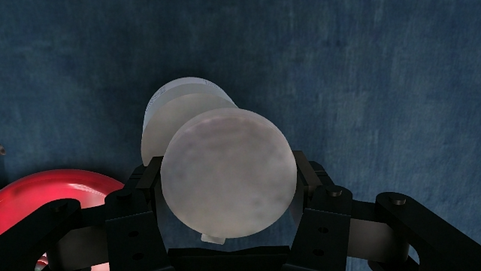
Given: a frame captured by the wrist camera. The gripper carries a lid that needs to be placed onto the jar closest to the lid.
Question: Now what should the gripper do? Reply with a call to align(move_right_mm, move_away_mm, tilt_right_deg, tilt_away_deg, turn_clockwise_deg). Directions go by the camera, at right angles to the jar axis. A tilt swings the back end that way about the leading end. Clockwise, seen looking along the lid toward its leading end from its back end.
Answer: align(-8.3, -8.0, 11, 2, 0)
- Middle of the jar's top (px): (199, 148)
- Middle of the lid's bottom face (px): (229, 169)
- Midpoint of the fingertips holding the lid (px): (229, 174)
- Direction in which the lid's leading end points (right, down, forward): [-0.03, -0.35, 0.94]
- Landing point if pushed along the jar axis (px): (223, 157)
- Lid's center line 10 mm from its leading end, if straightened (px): (234, 180)
